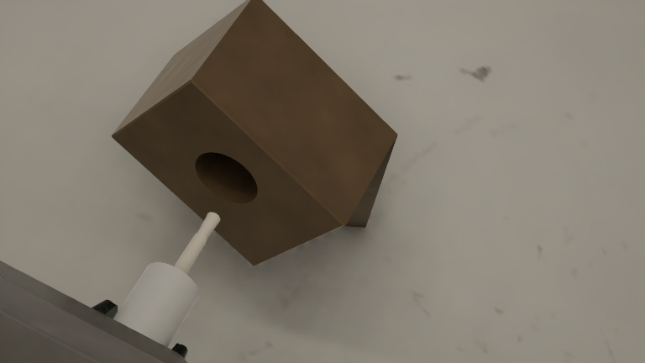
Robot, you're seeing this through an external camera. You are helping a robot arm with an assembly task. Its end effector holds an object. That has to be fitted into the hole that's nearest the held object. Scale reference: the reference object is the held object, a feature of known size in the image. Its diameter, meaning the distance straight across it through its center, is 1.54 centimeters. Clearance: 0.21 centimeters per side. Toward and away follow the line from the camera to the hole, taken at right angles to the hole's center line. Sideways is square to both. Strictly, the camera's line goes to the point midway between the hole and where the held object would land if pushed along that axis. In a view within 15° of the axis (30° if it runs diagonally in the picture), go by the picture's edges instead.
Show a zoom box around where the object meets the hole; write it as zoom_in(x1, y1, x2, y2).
zoom_in(130, 113, 380, 363)
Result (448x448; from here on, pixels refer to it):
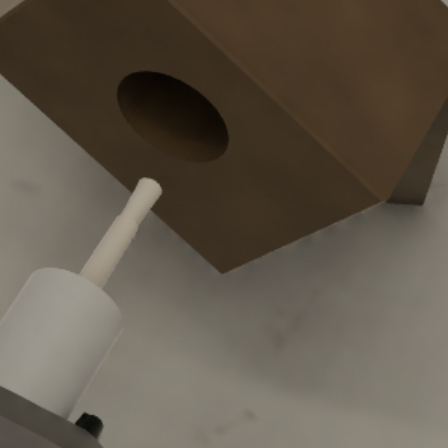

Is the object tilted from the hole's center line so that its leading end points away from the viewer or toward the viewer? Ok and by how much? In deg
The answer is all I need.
0°

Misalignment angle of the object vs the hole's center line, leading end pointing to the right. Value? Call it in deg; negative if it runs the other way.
-1

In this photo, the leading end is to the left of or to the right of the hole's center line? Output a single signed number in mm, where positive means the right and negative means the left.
3

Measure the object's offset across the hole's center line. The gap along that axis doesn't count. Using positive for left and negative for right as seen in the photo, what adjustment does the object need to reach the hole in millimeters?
+3 mm

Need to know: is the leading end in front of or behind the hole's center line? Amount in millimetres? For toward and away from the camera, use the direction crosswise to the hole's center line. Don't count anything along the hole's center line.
In front, 4 mm

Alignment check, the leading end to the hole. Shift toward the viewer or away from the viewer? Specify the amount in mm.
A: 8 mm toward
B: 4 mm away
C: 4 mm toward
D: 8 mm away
B

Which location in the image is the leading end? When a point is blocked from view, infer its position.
(153, 181)

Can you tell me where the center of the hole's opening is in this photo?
(172, 117)

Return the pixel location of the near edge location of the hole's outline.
(192, 87)

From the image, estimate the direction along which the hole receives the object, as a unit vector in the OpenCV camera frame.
[0.42, -0.69, 0.59]

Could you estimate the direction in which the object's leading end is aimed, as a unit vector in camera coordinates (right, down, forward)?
[0.40, -0.70, 0.59]

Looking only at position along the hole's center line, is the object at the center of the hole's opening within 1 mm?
No

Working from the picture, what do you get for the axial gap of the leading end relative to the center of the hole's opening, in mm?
14 mm

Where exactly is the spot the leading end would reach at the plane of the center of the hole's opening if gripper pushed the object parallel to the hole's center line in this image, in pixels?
(197, 116)
